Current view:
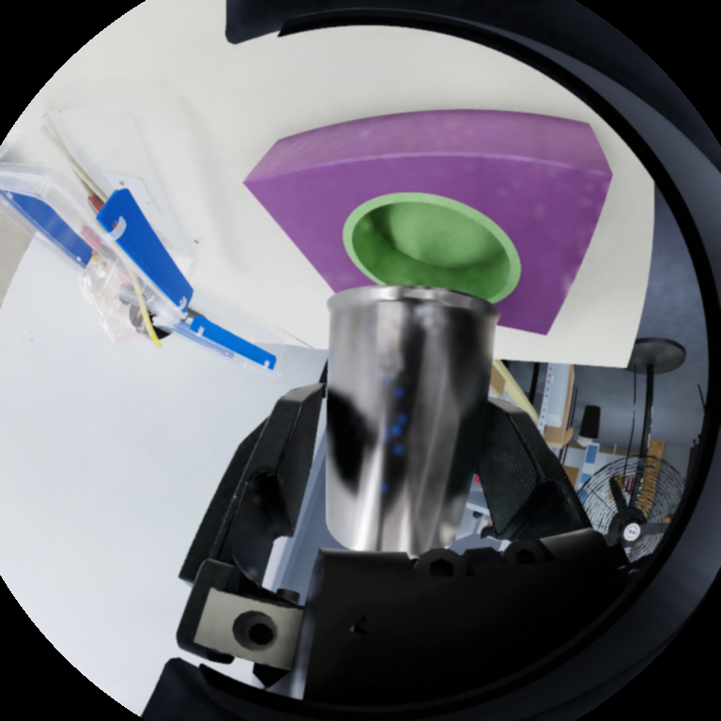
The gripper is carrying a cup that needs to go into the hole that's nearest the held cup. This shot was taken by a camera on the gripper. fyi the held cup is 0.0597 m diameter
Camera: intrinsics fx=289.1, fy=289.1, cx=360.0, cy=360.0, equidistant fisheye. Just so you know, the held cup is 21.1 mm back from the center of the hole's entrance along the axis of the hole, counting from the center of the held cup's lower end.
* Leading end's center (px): (413, 311)
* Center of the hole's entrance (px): (428, 262)
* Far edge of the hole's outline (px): (418, 298)
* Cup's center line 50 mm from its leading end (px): (401, 456)
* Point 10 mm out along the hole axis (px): (422, 284)
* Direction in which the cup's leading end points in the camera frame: [0.08, -1.00, 0.05]
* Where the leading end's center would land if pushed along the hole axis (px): (427, 263)
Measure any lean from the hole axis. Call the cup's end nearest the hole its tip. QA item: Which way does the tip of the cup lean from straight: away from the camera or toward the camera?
The tip leans 12° toward the camera.
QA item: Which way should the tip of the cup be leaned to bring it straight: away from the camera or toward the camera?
The tip should be leaned 12° away from the camera.
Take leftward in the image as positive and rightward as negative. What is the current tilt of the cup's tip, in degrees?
13°
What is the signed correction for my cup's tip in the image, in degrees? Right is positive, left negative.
13°
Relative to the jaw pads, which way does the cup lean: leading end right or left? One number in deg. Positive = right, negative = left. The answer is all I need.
1
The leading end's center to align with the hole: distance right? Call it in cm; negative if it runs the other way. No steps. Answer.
0.06
